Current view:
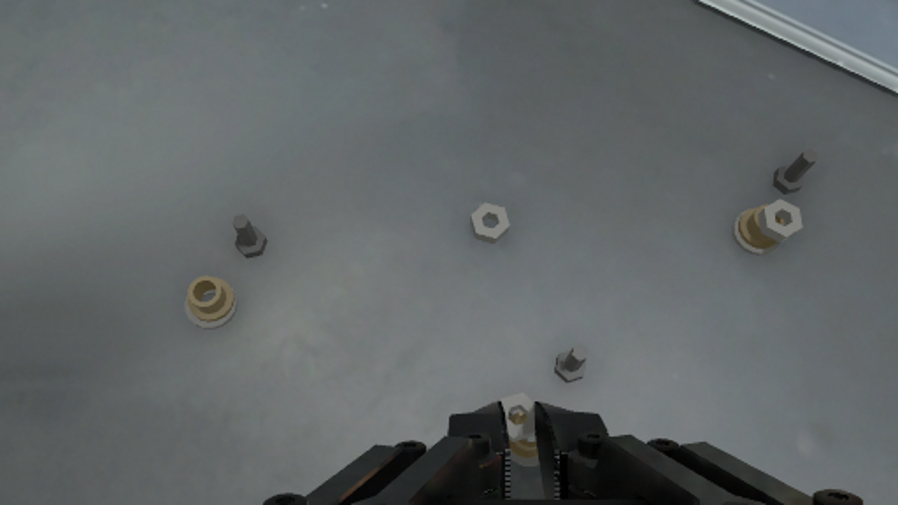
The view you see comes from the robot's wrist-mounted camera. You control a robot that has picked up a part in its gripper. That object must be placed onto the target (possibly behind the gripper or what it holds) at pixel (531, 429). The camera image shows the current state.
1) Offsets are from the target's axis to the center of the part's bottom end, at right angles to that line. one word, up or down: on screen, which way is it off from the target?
up
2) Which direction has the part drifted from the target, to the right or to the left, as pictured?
It has drifted to the left.
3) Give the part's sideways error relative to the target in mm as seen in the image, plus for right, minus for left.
-4.7 mm
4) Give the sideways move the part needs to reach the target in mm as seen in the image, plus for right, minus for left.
+4.7 mm
